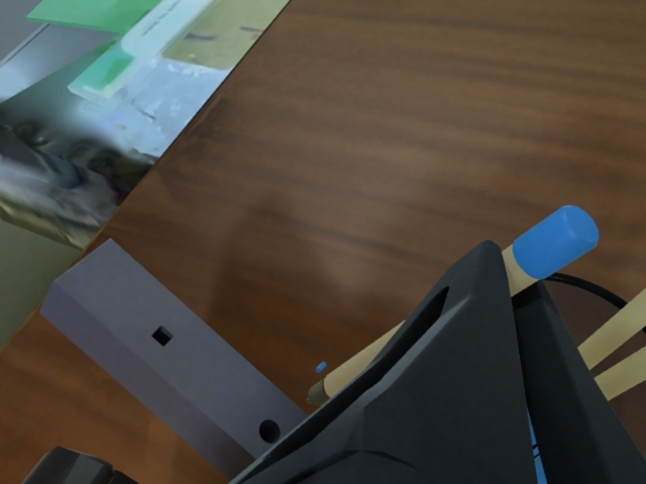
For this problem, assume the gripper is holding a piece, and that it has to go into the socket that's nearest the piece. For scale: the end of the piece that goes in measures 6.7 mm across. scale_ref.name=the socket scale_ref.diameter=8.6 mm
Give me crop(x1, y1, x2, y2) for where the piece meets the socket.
crop(210, 290, 390, 470)
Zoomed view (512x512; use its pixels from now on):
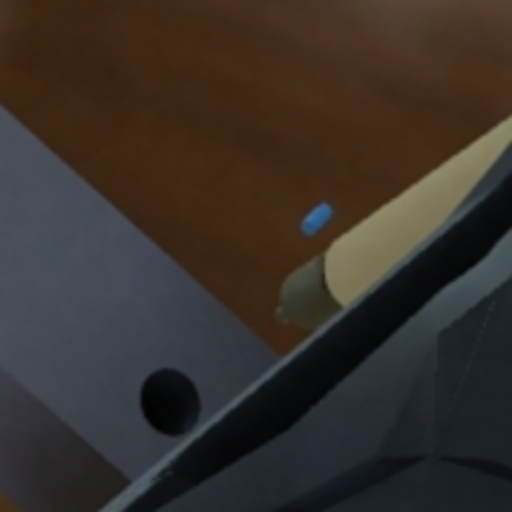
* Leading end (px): (278, 317)
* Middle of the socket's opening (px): (170, 402)
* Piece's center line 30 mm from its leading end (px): (405, 233)
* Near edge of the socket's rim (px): (145, 418)
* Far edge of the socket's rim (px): (195, 386)
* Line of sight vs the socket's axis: 32.2°
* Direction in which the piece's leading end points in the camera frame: [-0.45, 0.49, 0.75]
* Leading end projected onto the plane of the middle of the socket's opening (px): (159, 396)

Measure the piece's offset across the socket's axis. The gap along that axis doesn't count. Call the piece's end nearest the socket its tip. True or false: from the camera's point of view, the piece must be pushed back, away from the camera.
True

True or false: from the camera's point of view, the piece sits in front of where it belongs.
True

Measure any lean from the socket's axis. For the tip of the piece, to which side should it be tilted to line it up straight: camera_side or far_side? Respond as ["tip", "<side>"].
["tip", "camera_side"]

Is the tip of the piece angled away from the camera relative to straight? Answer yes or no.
yes
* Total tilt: 5.5°
